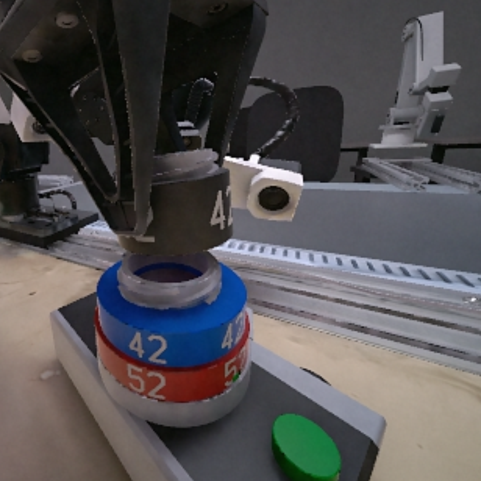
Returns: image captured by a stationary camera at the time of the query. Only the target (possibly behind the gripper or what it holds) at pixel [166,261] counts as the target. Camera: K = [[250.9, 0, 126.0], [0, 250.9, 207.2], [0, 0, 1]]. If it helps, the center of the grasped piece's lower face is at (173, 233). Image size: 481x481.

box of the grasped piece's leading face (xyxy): [118, 218, 233, 256]
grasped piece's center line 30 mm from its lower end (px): (165, 167)
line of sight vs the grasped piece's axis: 71°
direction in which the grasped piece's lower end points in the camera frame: [0.14, 0.97, 0.20]
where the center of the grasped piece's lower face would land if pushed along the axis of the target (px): (173, 248)
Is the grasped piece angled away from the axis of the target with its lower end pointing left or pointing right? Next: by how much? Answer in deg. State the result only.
right, 5°
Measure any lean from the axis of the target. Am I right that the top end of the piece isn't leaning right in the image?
Yes
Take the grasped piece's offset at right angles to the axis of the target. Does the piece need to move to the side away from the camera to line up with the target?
No
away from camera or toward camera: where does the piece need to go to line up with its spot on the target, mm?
toward camera, 12.4 mm
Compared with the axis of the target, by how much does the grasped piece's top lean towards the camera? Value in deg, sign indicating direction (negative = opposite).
-2
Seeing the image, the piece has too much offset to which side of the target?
The right
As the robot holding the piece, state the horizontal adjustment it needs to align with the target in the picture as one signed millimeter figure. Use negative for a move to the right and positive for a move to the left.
+3.0 mm
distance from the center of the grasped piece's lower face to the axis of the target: 12.7 mm
